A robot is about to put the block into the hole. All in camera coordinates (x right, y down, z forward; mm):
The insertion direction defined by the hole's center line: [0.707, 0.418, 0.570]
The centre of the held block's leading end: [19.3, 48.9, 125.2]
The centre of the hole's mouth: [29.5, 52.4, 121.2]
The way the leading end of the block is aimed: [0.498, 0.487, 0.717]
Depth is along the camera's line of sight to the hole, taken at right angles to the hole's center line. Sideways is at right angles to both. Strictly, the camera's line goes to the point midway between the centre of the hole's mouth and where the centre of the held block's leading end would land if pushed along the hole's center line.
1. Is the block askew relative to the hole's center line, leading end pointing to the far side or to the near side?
Far side

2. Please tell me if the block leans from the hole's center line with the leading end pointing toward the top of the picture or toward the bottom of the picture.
Down

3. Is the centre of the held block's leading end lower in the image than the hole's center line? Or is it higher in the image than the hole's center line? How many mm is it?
Higher, 2 mm

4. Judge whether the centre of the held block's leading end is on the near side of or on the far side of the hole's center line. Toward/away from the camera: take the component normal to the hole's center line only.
Far side
